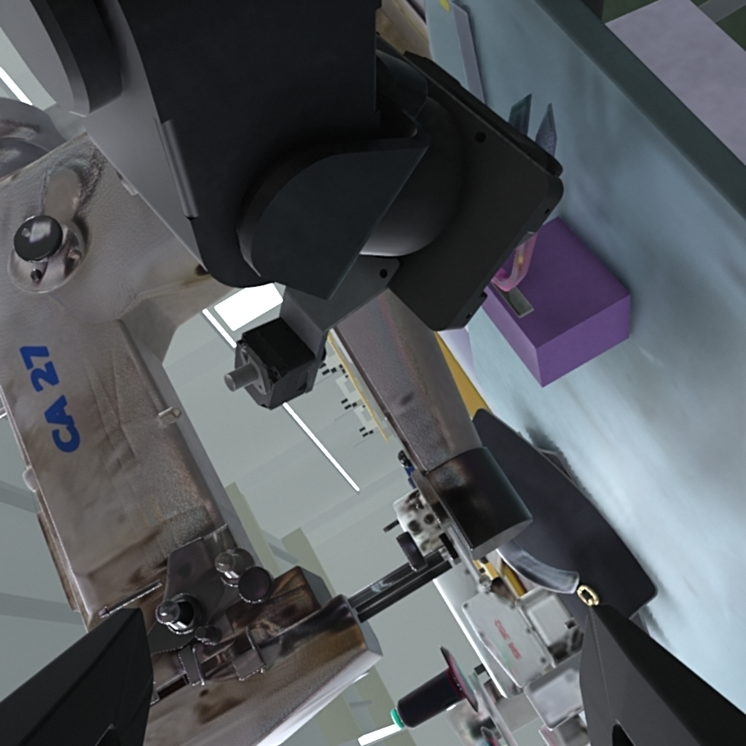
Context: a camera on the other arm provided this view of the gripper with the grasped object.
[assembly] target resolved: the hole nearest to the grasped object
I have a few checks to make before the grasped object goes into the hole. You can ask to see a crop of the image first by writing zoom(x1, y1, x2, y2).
zoom(450, 250, 550, 350)
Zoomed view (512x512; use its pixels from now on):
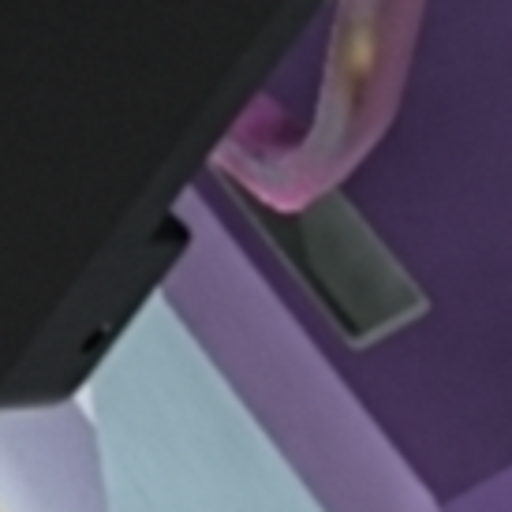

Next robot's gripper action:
Tilt the grasped object's back end 16 degrees left and 5 degrees towards the camera, pivoting on its leading end. Twist it 13 degrees clockwise, as seen from its back end. Shift the grasped object 4 mm right and 3 mm away from the camera. Then push it straight in.

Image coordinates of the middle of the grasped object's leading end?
(255,159)

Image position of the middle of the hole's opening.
(315,230)

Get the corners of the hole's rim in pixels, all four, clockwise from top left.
(211,163), (280,124), (423,300), (351,341)

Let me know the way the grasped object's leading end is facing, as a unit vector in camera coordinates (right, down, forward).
[-0.01, 0.60, 0.80]

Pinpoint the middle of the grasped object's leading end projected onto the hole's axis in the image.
(294,122)

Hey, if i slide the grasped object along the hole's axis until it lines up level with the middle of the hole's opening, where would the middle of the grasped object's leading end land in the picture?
(278,266)
